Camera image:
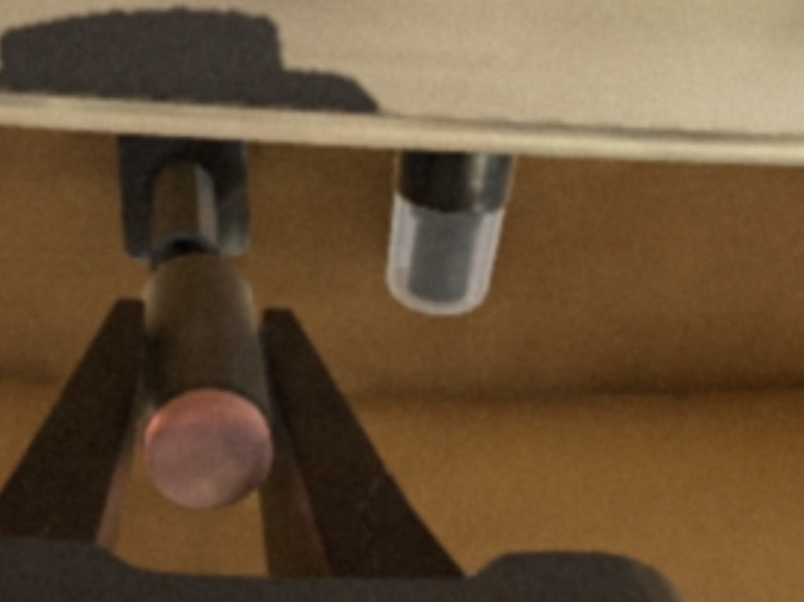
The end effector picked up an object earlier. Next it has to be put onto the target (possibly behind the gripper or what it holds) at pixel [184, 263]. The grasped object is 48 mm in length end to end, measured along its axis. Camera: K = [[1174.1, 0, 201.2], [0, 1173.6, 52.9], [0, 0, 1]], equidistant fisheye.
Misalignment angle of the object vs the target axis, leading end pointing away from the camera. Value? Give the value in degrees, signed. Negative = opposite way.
1.4
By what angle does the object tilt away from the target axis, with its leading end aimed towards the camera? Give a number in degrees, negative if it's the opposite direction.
-1.4
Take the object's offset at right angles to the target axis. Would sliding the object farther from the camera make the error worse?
No
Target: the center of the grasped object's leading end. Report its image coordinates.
(197, 303)
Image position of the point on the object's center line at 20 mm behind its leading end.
(201, 360)
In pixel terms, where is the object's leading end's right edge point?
(251, 301)
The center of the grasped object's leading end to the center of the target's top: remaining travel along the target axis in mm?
24.5 mm
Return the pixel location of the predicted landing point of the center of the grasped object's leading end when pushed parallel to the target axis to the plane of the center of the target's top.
(194, 244)
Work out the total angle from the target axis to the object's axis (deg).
1.6°
